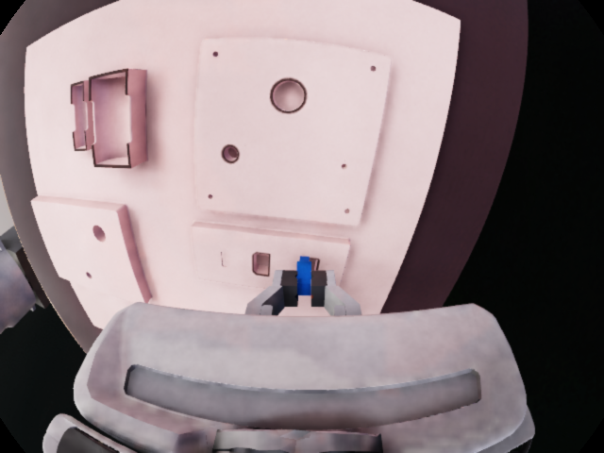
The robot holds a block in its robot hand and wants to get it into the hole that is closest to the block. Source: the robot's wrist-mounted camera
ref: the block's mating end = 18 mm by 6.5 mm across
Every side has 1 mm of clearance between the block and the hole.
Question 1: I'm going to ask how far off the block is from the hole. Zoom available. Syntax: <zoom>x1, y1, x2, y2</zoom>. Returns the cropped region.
<zoom>250, 190, 360, 300</zoom>
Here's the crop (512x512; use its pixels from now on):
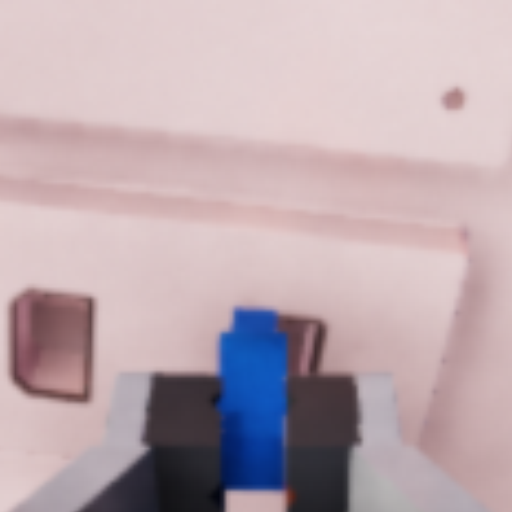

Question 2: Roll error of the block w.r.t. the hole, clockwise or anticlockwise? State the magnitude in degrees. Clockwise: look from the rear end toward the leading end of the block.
7.5° anticlockwise

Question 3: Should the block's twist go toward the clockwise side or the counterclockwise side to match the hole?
clockwise

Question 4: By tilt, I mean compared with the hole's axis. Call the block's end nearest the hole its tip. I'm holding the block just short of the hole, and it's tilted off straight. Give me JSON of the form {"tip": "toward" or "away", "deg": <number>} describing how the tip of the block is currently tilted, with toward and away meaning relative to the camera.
{"tip": "away", "deg": 4.6}

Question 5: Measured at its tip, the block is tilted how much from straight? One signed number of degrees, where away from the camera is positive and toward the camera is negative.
+4.6°

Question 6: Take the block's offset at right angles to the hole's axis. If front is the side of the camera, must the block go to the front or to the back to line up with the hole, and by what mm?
To the back, 9.6 mm.

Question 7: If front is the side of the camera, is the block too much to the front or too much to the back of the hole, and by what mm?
Too much to the front, 9.6 mm.
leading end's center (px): [255, 358]
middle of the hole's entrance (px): [282, 372]
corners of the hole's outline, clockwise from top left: [263, 319], [318, 325], [299, 421], [248, 416]
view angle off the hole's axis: 38.9°
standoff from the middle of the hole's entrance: 8.4 mm
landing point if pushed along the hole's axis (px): [255, 324]
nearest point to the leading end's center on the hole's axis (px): [283, 406]
